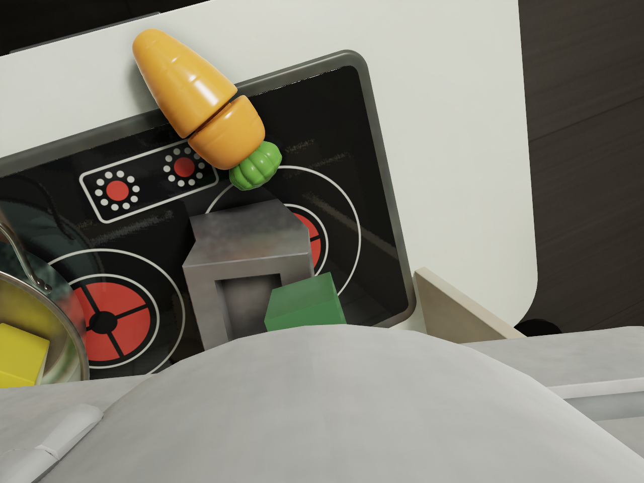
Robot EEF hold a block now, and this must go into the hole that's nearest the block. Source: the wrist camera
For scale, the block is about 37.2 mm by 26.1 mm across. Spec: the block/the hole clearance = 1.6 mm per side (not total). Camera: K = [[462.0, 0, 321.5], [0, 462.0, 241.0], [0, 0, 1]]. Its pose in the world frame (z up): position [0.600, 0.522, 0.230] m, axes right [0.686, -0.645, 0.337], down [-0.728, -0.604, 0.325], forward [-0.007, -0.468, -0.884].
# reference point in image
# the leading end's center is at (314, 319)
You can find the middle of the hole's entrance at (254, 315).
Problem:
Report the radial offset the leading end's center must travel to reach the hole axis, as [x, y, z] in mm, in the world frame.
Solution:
[-21.7, 14.7, -8.8]
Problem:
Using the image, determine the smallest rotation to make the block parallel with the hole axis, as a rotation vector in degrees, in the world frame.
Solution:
[9, -8, 4]
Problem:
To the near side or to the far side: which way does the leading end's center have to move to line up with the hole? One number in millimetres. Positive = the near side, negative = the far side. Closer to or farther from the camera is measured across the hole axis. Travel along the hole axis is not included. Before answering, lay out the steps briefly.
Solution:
Leading end at (314, 319), hole at (254, 315)
Gap along the axis ≈ 10.4 mm
Pushed straight in, it lands at (313, 306)
Its miss has a component of 13.2 px to the near side
Scale that way ≈ 1.85 px/mm
Offset = 13.2 / 1.85 = 7.1 mm
Final answer: -7.1
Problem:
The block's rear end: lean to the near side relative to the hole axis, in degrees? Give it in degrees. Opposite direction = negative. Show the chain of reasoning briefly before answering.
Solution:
Leading end at (314, 319)
10 mm back along its center line: (314, 328)
If it were straight, that would be at (314, 332)
The difference has a component of 4.4 px to the near side
At about 2.01 px/mm, that's 4.4 / 2.01 = 2.2 mm
Its rear end leans asin(2.2 / 10) = 13° that way, so its leading end points to the far side
Final answer: 13
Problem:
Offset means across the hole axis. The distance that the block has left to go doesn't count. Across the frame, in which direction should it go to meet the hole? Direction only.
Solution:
left
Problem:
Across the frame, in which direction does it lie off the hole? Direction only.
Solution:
right
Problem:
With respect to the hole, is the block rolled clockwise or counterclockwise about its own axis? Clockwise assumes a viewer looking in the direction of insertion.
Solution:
counterclockwise
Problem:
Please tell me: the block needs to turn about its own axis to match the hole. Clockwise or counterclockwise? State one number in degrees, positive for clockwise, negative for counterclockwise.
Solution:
11
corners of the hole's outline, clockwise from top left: (214, 280), (279, 273), (292, 347), (231, 354)
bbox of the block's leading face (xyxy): [272, 271, 354, 365]
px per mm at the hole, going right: 2.2
